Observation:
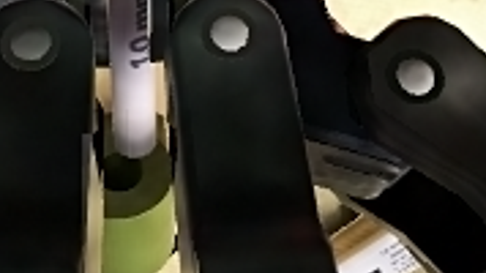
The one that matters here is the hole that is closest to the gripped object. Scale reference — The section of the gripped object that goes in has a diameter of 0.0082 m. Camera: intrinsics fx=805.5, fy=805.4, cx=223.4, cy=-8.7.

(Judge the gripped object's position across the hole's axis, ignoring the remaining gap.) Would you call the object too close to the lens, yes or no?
Yes
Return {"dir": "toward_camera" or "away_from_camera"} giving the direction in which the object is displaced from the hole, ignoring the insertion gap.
{"dir": "toward_camera"}
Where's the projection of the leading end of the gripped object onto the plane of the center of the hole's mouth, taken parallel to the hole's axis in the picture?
(137, 184)
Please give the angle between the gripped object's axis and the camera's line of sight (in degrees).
40°
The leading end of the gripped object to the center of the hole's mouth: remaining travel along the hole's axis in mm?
14.2 mm
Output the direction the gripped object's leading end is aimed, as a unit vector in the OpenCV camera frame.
[-0.05, 0.78, 0.63]
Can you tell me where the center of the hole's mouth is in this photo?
(120, 171)
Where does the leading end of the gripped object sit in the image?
(135, 142)
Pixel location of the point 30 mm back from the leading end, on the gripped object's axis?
(131, 27)
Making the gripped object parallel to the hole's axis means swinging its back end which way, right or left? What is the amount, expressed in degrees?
left, 1°
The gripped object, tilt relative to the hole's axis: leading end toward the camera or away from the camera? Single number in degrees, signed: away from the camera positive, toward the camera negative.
-4
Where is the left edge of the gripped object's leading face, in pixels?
(114, 144)
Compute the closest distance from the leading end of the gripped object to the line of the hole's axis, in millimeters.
4.9 mm
